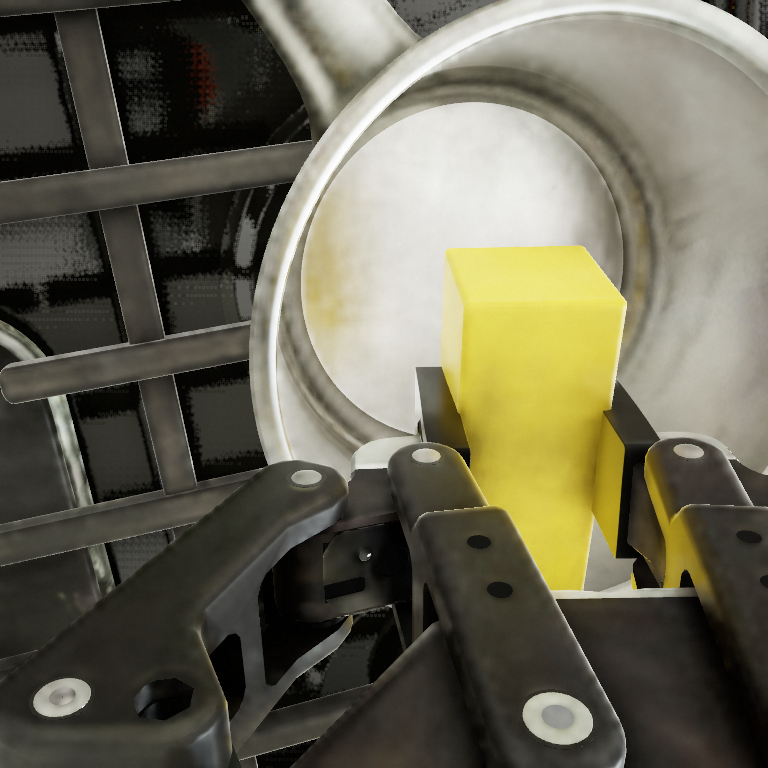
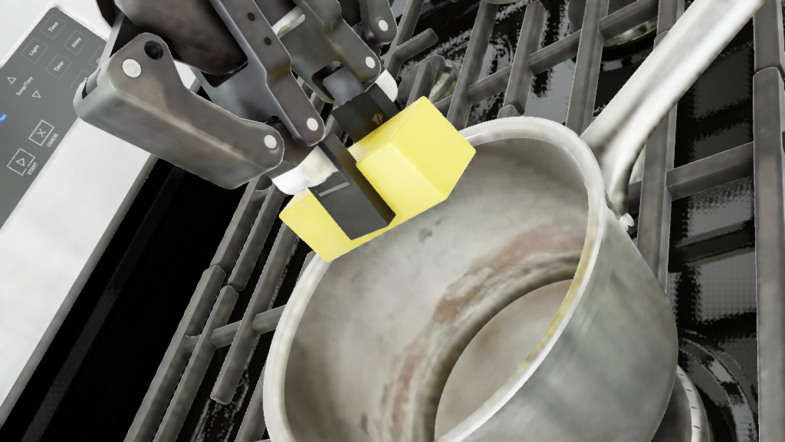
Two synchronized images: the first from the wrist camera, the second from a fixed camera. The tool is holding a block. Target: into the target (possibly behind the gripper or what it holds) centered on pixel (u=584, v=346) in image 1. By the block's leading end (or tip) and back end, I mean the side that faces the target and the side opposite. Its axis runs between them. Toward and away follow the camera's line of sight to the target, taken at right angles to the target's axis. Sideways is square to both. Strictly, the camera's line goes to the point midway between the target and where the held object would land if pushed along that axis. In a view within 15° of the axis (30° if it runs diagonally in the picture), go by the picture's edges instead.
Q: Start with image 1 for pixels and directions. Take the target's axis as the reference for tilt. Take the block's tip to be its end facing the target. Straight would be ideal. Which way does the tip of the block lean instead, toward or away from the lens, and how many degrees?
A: Away from the lens, 3°

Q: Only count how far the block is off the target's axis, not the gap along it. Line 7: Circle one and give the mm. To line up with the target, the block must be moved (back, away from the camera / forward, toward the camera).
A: Back, away from the camera, 13.9 mm

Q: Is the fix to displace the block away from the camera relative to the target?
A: Yes

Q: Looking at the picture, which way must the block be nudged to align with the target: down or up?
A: Up

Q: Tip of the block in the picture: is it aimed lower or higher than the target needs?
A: higher

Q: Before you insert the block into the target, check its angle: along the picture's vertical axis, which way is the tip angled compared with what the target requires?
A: Up

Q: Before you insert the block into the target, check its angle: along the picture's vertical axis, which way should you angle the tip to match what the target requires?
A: Down
